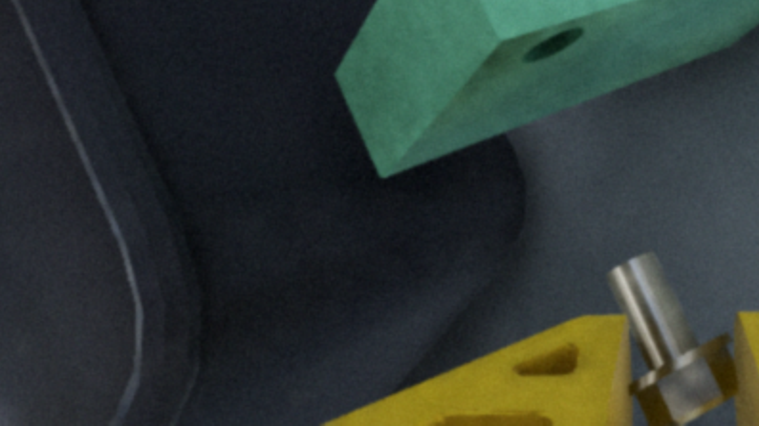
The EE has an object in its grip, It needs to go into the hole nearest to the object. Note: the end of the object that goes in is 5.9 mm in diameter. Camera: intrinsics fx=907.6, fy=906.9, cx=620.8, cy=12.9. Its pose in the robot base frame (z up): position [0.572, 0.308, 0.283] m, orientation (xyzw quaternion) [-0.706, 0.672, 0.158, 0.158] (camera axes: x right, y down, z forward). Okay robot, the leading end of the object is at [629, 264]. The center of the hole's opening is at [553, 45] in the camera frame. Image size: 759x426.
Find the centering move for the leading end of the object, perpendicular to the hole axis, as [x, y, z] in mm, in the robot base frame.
[2.5, -3.7, 1.0]
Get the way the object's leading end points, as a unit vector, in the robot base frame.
[0.80, 0.59, -0.13]
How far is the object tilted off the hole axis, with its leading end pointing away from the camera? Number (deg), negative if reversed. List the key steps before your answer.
Leading end at [629, 264]
10 mm back along its center line: [671, 350]
If it were straight, that would be at [672, 349]
The difference has a component of 1.4 px toward the camera
At about 1.05 px/mm, that's 1.4 / 1.05 = 1.3 mm
Its tail end leans asin(1.3 / 10) = 7° that way, so its leading end points away from the camera
So: 7
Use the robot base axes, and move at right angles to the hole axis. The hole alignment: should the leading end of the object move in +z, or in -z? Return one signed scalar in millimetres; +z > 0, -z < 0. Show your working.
Move right ≈ 3.5 mm, along [0.49, -0.73, -0.47]
Move away from the camera ≈ -3.0 mm, along [-0.26, 0.39, -0.88]
z: 3.5 × -0.47 + -3.0 × -0.88 = 1.0 mm
So: 1.0
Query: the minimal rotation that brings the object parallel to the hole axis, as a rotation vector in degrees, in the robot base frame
[4, -6, -3]
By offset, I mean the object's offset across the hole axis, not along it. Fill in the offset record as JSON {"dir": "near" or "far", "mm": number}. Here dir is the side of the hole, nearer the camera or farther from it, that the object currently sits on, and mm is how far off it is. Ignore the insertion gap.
{"dir": "far", "mm": 3.0}
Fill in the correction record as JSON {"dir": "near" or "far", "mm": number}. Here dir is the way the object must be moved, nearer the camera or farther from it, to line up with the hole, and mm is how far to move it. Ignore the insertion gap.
{"dir": "near", "mm": 3.0}
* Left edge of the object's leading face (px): [605, 276]
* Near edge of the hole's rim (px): [550, 37]
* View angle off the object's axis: 83 degrees
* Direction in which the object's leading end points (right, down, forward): [-0.44, -0.82, 0.36]
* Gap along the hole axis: 25.3 mm
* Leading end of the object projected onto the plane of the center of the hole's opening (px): [529, 64]
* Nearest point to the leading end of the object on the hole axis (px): [657, 249]
